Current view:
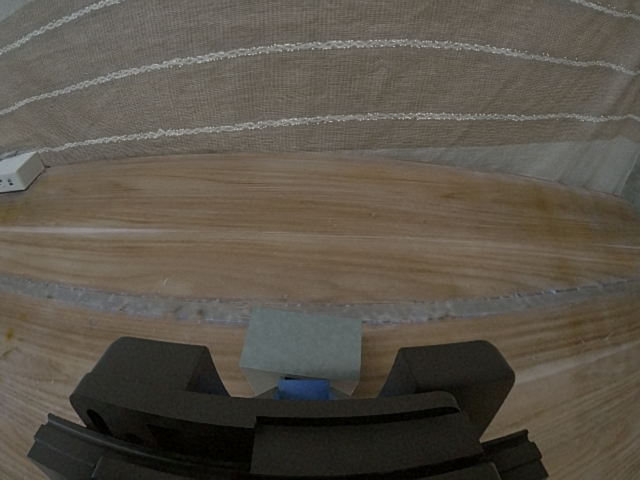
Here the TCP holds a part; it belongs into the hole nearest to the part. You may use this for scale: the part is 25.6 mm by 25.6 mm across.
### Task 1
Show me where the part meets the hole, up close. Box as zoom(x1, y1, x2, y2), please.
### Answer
zoom(250, 320, 360, 430)
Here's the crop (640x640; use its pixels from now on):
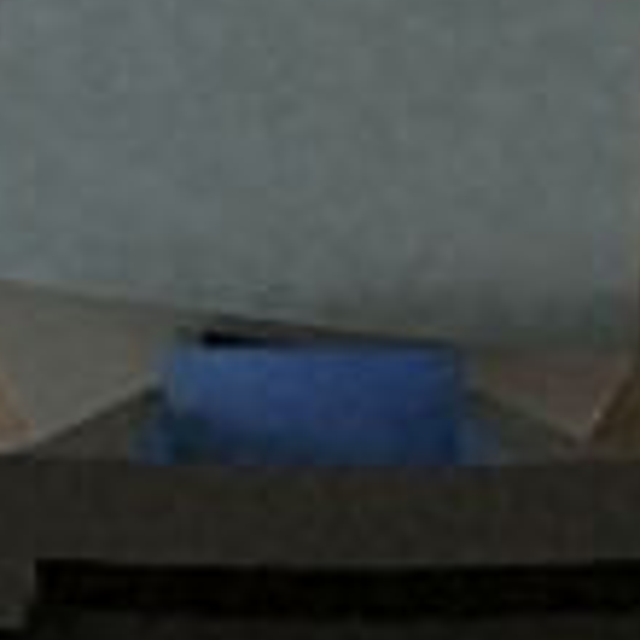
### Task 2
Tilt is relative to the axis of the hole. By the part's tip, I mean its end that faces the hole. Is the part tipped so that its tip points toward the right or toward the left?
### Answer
Its tip points toward the left.
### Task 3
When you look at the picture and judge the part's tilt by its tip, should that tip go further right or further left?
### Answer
The tip should go further right.
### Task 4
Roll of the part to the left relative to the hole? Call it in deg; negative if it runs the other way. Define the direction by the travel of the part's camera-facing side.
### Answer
0.8
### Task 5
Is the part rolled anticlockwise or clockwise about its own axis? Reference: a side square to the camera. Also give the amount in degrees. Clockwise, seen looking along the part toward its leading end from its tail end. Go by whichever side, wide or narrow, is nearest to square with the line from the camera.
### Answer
0.5° anticlockwise
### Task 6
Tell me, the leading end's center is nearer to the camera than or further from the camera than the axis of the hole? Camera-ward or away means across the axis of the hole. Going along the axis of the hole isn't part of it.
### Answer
Nearer
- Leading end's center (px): (315, 383)
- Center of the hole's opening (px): (316, 381)
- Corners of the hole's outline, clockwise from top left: (174, 325), (460, 360), (440, 428), (191, 397)
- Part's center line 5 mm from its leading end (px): (315, 434)
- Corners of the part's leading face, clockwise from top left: (165, 344), (461, 345), (445, 414), (187, 413)
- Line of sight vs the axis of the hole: 74.4°
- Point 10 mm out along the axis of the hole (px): (303, 474)
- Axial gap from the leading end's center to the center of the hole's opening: 4 mm
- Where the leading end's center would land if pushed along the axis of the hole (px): (320, 343)
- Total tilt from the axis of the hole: 7.1°
